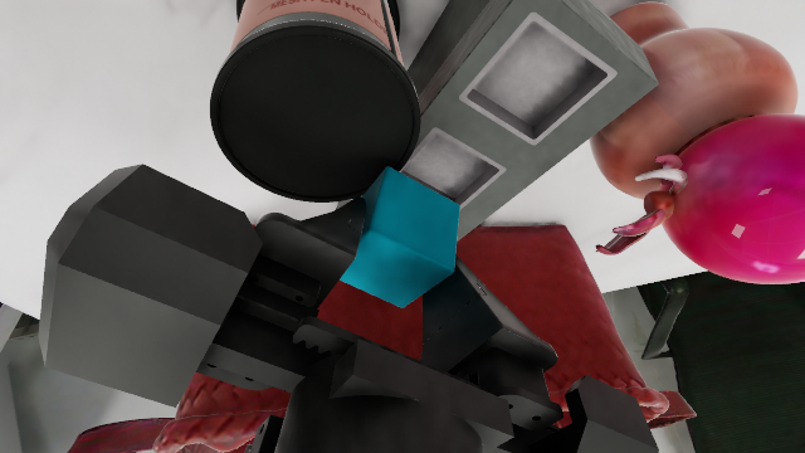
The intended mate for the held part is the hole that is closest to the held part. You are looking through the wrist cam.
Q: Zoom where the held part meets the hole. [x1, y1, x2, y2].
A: [300, 30, 580, 310]
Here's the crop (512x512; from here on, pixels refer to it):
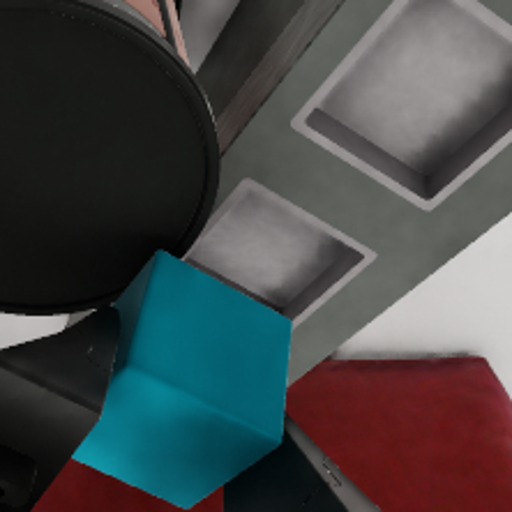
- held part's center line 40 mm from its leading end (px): (155, 445)

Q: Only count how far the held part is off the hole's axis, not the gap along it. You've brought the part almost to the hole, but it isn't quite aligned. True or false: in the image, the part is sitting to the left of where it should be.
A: True

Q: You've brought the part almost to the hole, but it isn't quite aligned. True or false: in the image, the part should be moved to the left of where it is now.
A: False
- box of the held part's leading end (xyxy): [87, 240, 294, 398]
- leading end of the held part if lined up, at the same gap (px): (249, 354)
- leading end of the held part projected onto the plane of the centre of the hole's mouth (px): (208, 240)
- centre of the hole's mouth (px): (264, 265)
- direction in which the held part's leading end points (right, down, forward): [0.18, -0.73, 0.66]
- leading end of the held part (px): (186, 327)

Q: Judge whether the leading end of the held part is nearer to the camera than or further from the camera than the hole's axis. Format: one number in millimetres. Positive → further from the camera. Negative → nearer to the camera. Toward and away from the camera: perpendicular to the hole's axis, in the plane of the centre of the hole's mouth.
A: -5.4
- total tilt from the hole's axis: 0.3°
